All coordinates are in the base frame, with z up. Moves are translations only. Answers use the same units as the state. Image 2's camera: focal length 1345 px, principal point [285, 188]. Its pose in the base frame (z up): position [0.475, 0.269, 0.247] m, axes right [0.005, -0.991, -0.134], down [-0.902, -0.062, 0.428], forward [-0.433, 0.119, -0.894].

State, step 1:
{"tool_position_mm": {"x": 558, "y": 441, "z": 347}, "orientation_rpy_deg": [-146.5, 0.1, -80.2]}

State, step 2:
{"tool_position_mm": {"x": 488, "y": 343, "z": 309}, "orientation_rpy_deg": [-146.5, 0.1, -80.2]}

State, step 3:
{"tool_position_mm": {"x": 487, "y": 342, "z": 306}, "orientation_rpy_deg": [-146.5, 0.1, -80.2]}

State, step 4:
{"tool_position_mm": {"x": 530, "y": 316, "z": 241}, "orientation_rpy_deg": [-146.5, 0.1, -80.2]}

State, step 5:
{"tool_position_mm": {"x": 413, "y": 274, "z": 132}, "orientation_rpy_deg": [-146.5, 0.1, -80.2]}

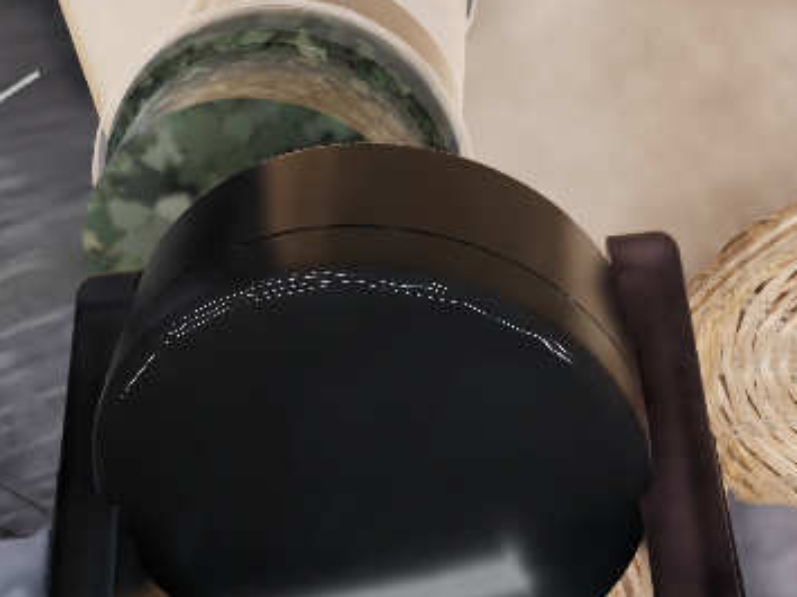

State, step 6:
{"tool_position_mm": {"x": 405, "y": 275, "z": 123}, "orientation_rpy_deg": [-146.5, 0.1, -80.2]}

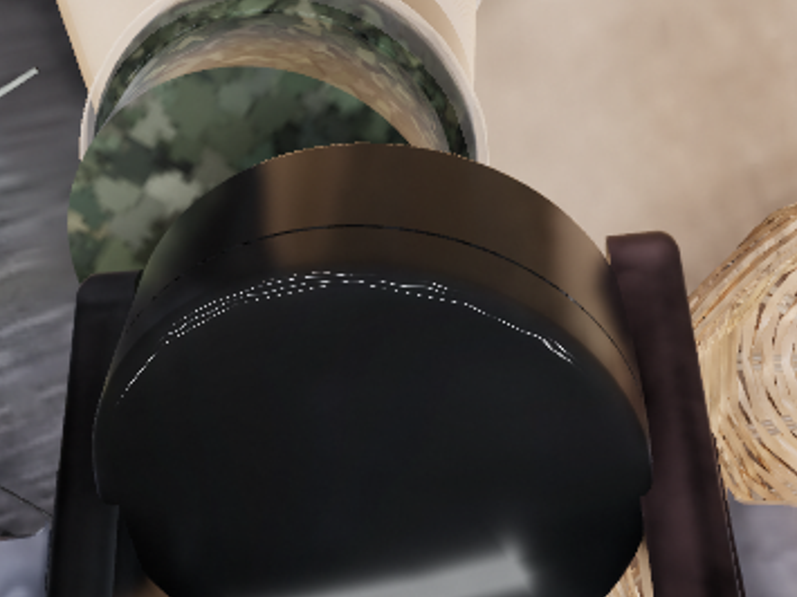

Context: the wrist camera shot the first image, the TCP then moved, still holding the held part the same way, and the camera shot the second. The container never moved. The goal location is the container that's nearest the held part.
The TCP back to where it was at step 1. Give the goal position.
{"x": 558, "y": 441, "z": 347}
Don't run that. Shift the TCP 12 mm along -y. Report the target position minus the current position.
{"x": 0, "y": -12, "z": 0}
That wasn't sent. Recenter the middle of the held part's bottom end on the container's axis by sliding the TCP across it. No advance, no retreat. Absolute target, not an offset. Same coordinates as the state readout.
{"x": 410, "y": 289, "z": 123}
